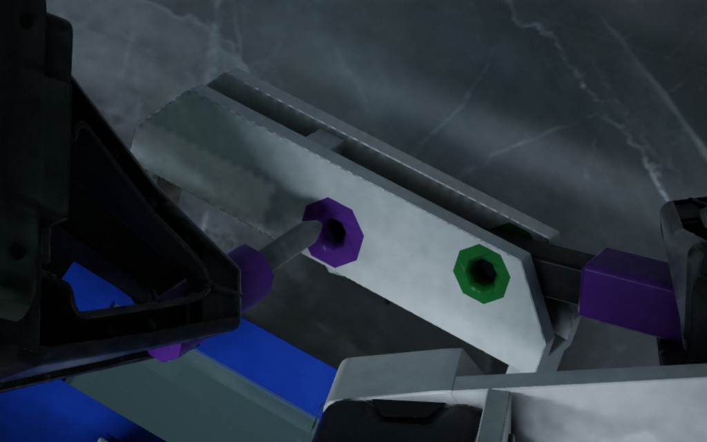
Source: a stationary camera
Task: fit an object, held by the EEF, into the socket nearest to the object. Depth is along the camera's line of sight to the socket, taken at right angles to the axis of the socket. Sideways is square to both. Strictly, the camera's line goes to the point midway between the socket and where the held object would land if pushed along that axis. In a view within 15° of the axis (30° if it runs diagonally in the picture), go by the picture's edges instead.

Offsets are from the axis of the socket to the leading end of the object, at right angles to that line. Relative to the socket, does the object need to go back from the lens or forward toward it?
Back from the lens, 4.3 mm.
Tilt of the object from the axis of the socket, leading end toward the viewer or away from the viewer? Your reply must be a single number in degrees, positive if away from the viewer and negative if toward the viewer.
-6
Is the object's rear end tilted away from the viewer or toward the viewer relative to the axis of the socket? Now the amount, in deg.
away, 6°
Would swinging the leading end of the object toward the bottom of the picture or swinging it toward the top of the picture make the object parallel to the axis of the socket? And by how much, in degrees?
down, 2°
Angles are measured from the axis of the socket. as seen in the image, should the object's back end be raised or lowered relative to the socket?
it should be raised.
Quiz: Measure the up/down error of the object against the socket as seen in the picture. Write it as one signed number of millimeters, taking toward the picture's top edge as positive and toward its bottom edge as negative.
+3.3 mm
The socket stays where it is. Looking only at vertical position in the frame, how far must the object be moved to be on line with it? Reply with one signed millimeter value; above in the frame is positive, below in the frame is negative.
-3.3 mm
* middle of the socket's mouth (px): (331, 232)
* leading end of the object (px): (318, 224)
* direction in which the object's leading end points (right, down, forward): [0.55, -0.38, 0.75]
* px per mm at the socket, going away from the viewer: 3.3
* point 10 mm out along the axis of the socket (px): (310, 245)
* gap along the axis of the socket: 8.6 mm
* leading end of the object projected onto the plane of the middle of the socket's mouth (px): (336, 213)
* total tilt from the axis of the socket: 6°
